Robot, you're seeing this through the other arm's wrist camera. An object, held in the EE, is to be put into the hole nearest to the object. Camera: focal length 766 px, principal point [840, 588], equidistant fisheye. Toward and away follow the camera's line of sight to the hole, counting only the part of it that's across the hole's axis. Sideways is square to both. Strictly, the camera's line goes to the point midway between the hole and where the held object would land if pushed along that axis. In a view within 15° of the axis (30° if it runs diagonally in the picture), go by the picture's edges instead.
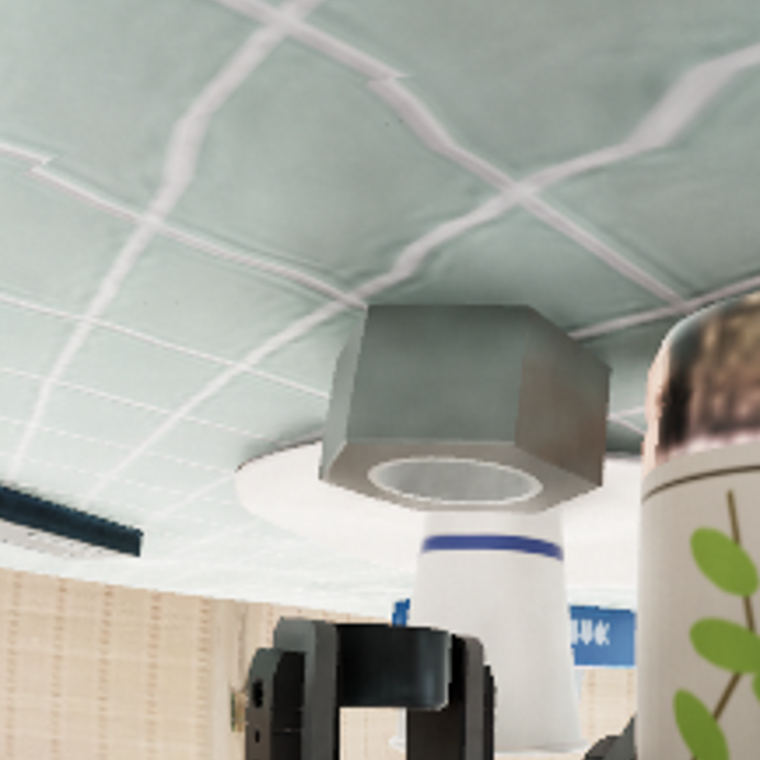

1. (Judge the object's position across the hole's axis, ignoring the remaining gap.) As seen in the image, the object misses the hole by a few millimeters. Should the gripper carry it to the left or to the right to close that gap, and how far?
To the right, 13 mm
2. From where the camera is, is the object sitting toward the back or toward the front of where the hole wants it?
back
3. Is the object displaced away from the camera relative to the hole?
Yes
